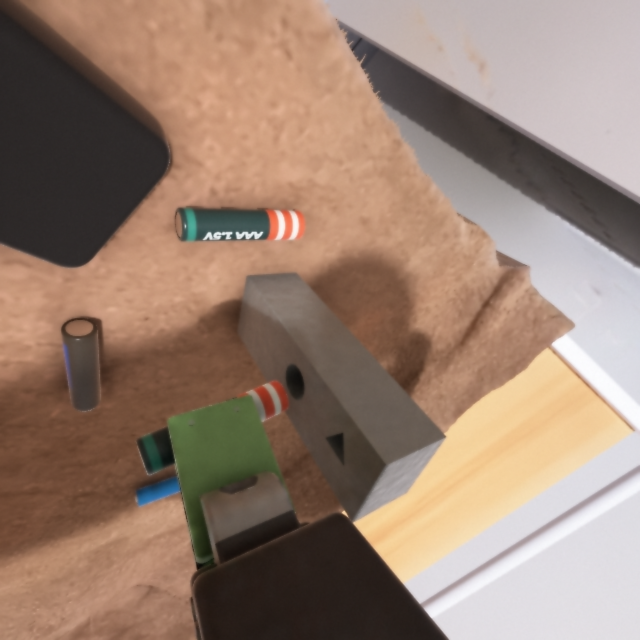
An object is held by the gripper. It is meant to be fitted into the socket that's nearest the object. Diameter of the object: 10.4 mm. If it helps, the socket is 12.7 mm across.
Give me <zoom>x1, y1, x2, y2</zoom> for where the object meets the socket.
<zoom>240, 350, 340, 450</zoom>
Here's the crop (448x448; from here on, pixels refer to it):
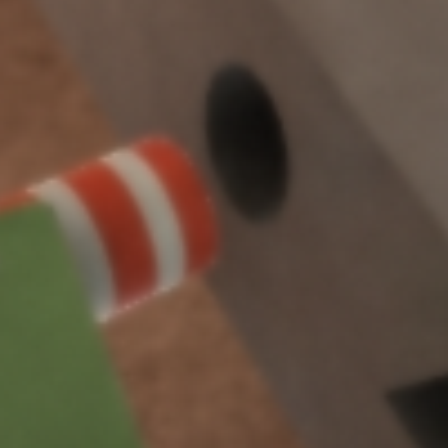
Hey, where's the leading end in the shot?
(196, 195)
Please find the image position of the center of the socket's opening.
(245, 143)
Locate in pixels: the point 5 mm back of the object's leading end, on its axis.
(137, 222)
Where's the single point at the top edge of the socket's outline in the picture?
(225, 63)
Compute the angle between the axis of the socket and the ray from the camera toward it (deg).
62 deg
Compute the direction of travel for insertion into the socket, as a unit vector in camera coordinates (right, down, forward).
[0.82, -0.12, 0.55]
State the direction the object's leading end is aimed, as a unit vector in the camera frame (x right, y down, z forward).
[0.81, -0.28, 0.52]
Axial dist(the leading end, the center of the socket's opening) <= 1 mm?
no
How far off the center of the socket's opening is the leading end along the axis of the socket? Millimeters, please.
7 mm
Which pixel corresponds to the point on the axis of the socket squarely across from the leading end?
(168, 162)
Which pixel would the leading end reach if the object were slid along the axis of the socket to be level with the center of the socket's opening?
(274, 174)
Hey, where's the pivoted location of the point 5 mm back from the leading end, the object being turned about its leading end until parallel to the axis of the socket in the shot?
(135, 211)
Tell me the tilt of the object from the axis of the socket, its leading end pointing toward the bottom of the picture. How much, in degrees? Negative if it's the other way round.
-9
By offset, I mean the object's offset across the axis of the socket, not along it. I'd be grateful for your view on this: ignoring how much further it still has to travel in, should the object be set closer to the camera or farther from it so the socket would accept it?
farther
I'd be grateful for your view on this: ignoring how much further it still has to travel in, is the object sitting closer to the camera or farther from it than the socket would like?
closer
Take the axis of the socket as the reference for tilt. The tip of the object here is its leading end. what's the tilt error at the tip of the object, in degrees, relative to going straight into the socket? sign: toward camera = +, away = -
+4°
